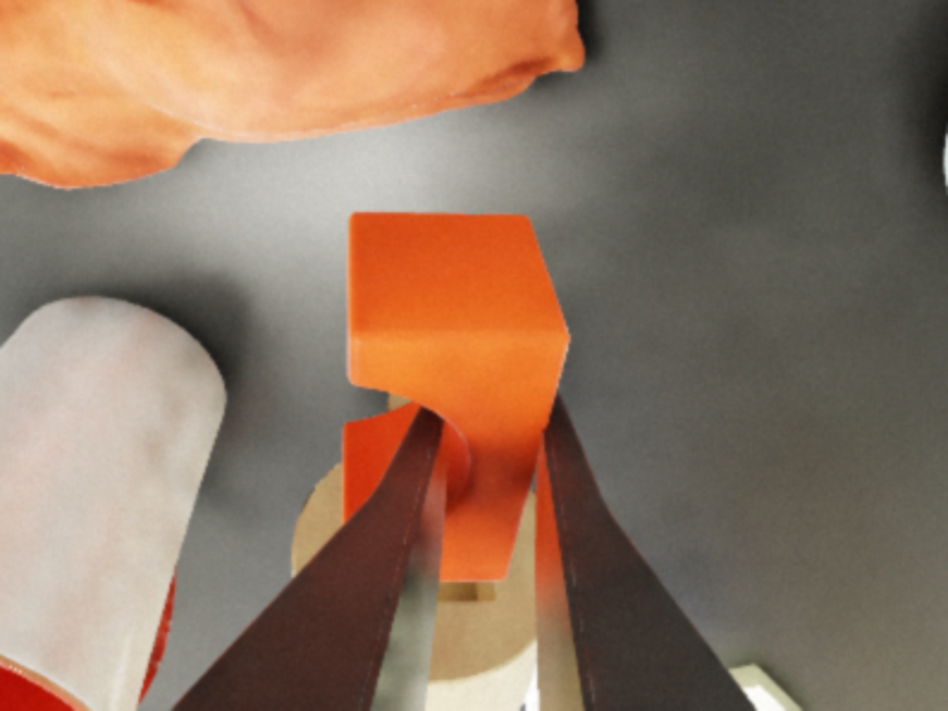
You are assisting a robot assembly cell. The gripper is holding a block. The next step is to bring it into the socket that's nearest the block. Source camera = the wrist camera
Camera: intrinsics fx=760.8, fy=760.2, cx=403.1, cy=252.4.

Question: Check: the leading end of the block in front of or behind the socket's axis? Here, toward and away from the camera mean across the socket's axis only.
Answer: in front

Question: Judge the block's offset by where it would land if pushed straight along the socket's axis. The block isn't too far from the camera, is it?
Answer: No, it isn't.

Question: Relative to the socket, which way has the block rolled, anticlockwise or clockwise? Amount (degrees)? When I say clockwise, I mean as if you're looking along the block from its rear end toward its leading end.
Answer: 1.2 deg anticlockwise

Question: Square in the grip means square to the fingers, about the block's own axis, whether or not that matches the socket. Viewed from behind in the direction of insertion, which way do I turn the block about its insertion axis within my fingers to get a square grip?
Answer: Clockwise

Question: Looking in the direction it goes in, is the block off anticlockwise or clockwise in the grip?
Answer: anticlockwise
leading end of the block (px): x=418, y=512
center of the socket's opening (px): x=427, y=543
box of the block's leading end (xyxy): [342, 449, 507, 587]
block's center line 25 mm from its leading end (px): x=430, y=426
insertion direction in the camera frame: [-0.05, 0.80, 0.60]
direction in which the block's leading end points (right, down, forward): [-0.06, 0.80, 0.60]
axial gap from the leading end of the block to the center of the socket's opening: 45.1 mm
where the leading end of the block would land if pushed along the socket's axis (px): x=406, y=630
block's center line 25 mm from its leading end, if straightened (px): x=428, y=426
